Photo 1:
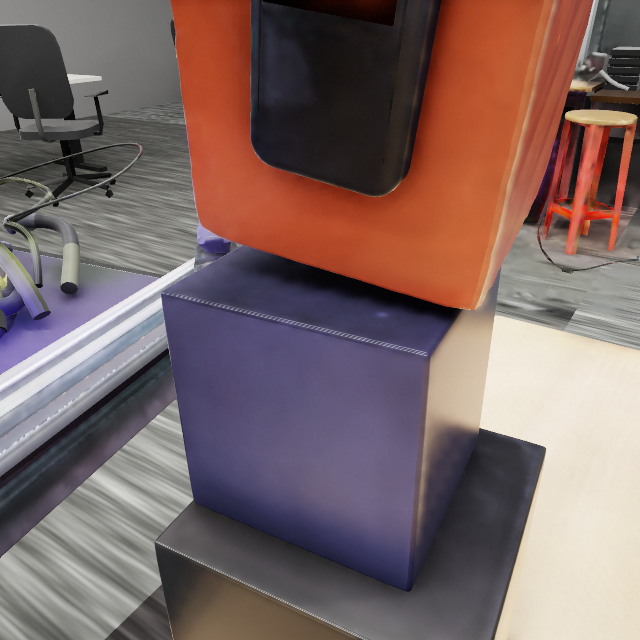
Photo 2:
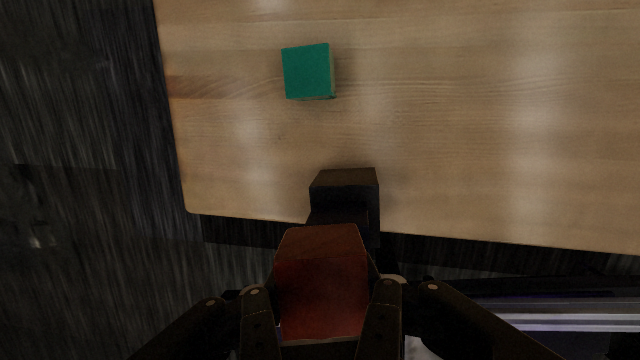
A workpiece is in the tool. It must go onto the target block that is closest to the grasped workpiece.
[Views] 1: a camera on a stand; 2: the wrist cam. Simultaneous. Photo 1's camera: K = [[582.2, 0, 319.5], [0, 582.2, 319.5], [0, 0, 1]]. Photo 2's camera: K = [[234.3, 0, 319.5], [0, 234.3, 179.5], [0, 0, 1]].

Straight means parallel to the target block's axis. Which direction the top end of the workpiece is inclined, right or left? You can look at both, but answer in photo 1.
It is inclined to the right.
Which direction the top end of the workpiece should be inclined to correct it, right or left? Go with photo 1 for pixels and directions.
It should be inclined to the left.
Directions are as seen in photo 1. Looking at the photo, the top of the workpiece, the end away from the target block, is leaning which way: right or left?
right
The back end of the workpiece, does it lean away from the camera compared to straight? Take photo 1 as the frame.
No
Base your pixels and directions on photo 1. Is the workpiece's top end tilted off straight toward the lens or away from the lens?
Toward the lens, 11 degrees.
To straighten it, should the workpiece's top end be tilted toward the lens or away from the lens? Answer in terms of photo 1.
Away from the lens, 11 degrees.
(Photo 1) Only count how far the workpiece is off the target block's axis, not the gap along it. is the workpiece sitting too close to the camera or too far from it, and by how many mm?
too far from the camera, 6 mm
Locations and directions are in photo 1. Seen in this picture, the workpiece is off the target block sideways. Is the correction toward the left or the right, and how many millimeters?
Toward the left, 7 mm
